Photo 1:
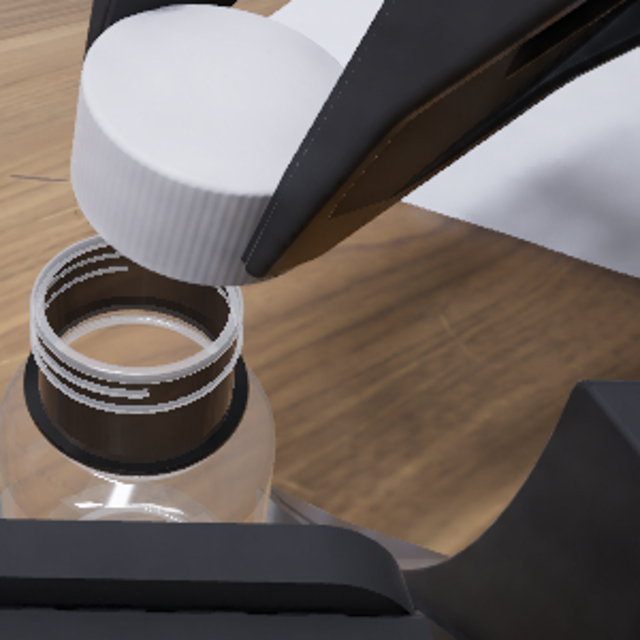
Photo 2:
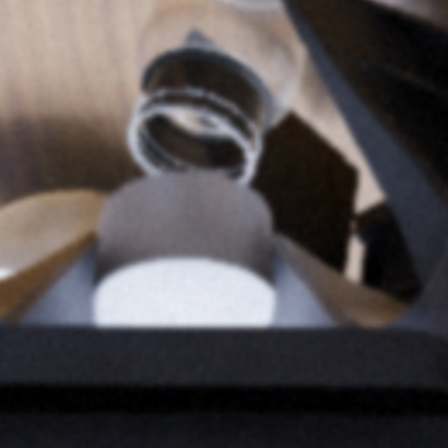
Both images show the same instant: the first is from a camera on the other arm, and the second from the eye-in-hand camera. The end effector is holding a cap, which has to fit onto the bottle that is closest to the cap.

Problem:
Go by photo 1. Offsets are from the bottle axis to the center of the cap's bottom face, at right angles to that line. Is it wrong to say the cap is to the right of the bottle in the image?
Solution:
No

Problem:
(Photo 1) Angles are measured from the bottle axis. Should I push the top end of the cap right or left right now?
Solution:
Left

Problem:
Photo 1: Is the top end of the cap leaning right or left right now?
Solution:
Right

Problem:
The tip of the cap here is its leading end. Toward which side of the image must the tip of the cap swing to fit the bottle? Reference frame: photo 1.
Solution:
Right

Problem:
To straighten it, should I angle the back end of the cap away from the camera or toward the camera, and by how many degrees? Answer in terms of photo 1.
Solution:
Away from the camera, 13 degrees

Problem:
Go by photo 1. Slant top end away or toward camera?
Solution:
away
